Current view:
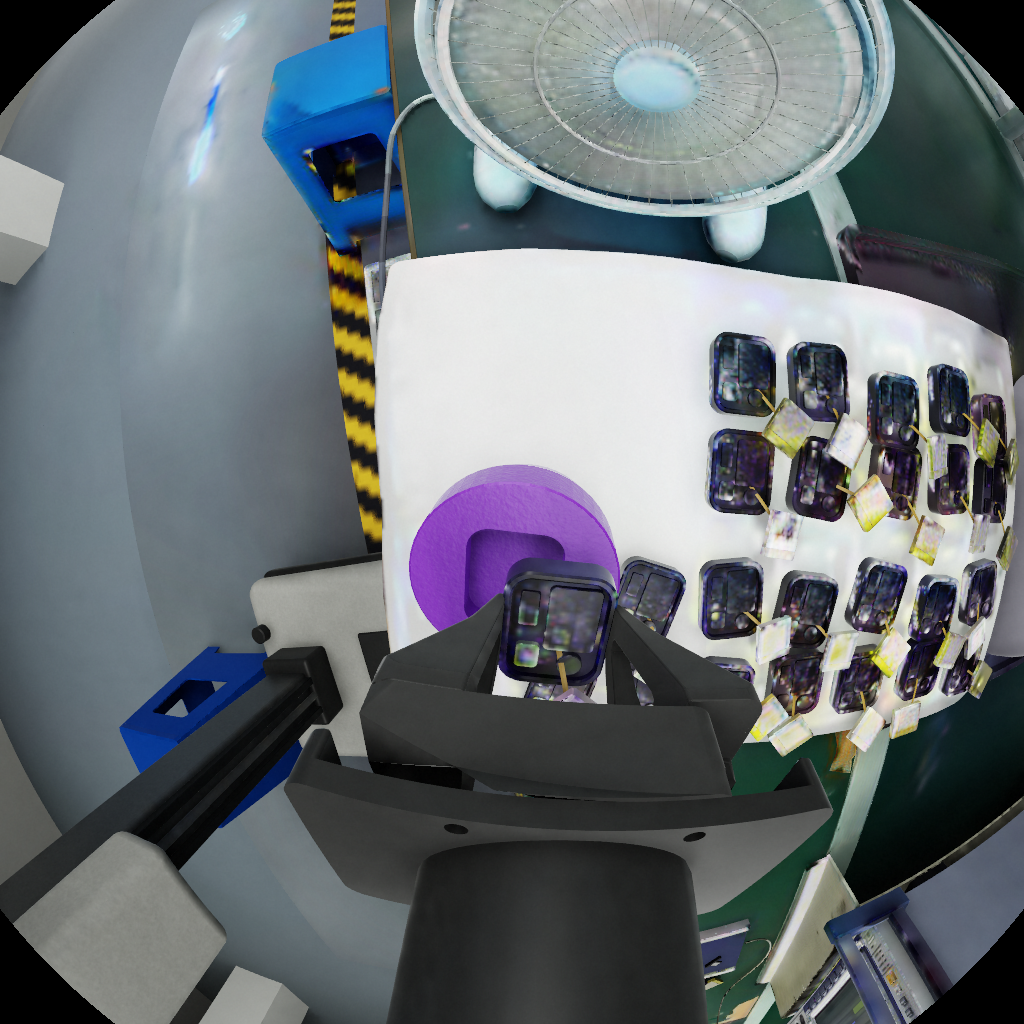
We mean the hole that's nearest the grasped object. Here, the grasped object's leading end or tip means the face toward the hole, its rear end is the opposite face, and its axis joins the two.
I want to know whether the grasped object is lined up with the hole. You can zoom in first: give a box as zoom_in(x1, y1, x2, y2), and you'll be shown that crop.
zoom_in(350, 350, 730, 730)
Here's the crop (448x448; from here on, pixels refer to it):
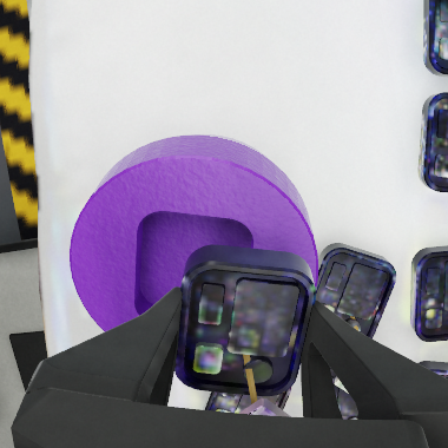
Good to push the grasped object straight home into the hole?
No. Tilt the grasped object's rear end 4 deg farther from the camera, pivoting on its leading end. Move the grasped object 19 mm left and 5 mm farther from the camera. Then push it straight in.
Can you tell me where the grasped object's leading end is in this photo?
(242, 313)
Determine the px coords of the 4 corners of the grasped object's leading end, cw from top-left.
(187, 239), (316, 253), (289, 376), (175, 365)
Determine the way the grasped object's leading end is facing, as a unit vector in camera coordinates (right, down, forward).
[0.08, -0.34, 0.94]
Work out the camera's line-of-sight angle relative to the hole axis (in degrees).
33 deg
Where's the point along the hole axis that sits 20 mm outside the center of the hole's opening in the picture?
(185, 306)
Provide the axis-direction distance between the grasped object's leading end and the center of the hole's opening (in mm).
28 mm
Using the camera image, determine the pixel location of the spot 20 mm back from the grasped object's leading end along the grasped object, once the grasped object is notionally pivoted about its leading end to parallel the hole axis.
(240, 353)
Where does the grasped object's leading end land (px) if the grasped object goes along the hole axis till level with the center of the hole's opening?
(243, 268)
